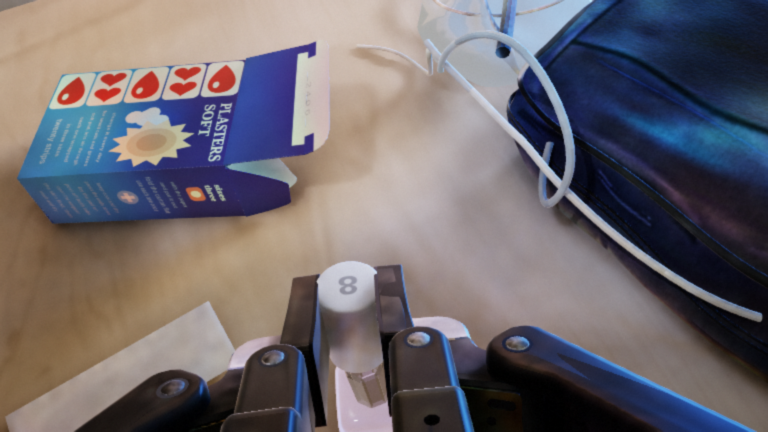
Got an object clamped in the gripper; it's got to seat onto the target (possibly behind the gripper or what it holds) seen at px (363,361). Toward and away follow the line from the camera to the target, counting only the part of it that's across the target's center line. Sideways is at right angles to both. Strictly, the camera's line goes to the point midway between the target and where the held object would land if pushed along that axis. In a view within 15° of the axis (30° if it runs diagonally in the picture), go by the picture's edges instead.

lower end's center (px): (358, 346)
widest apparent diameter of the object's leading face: 62 px
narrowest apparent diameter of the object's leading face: 52 px
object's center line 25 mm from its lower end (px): (349, 291)
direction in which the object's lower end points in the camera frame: [0.07, 0.71, 0.70]
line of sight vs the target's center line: 22.7 degrees
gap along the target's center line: 15.8 mm
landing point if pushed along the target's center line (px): (366, 366)
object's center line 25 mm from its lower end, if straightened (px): (344, 307)

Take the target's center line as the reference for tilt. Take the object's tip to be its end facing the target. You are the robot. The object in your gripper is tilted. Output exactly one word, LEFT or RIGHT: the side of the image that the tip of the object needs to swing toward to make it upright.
RIGHT

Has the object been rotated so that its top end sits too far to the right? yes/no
yes

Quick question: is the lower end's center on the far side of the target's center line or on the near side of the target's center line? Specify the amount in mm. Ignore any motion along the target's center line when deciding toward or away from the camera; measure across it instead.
near side, 1.7 mm

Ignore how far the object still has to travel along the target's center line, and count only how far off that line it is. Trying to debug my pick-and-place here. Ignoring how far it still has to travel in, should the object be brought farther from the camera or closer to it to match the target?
Farther

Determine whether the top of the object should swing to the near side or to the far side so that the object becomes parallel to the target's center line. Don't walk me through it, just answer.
near side
